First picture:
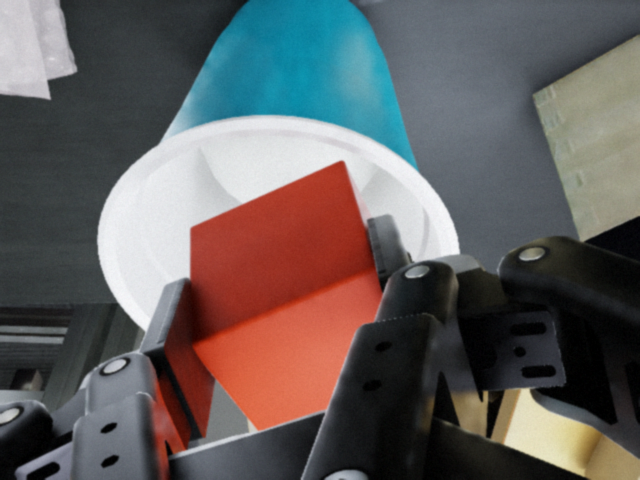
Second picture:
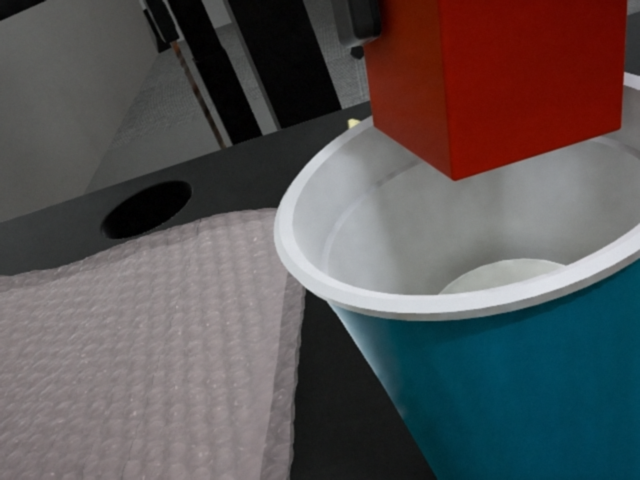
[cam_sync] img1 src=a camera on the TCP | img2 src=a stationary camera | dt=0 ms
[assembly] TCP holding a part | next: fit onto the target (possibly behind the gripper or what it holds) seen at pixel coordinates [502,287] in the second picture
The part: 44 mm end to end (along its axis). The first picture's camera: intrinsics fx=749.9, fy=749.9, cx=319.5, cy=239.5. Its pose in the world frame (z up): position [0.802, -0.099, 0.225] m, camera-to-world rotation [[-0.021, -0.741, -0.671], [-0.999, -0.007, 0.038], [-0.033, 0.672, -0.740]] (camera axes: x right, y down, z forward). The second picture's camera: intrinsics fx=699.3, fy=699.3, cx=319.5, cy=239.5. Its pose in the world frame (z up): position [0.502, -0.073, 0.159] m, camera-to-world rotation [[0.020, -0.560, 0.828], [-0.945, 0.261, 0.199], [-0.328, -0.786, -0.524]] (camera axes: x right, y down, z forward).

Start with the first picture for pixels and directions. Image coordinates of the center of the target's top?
[287, 181]

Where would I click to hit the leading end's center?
[299, 251]

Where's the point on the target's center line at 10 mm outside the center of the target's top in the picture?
[285, 201]

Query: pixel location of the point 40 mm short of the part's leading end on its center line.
[319, 358]

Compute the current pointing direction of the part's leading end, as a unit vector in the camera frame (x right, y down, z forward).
[-0.13, -0.60, 0.79]

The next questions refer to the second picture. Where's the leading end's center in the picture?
[488, 129]

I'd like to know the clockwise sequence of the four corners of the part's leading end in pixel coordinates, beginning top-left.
[372, 127], [514, 87], [623, 130], [453, 183]

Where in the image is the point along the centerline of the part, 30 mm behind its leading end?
[482, 5]

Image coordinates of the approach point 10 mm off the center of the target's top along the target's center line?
[494, 259]

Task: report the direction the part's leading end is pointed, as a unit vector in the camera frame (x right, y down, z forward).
[0.16, 0.86, 0.48]

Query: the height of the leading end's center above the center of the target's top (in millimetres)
42.9 mm

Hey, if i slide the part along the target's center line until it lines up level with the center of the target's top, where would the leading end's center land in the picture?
[518, 261]

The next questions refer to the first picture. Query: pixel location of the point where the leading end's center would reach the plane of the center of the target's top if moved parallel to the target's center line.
[307, 158]

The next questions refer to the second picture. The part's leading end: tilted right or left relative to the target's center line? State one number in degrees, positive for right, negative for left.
-9

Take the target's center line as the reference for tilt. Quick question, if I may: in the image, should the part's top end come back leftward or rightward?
It should come back 9° leftward.

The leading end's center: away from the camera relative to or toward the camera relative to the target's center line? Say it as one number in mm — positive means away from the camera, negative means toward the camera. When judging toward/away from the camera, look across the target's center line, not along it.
9.6

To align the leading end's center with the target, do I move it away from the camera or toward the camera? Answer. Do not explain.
toward

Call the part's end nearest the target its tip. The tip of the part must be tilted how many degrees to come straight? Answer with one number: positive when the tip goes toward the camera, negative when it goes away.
-5°

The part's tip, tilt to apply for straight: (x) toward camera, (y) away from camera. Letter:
y

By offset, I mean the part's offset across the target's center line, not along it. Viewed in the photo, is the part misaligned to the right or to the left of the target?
Right

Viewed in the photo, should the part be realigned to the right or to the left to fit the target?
Left

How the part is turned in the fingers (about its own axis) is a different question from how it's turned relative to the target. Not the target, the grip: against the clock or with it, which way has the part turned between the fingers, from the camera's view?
against

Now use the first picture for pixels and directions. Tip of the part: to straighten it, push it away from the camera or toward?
Toward
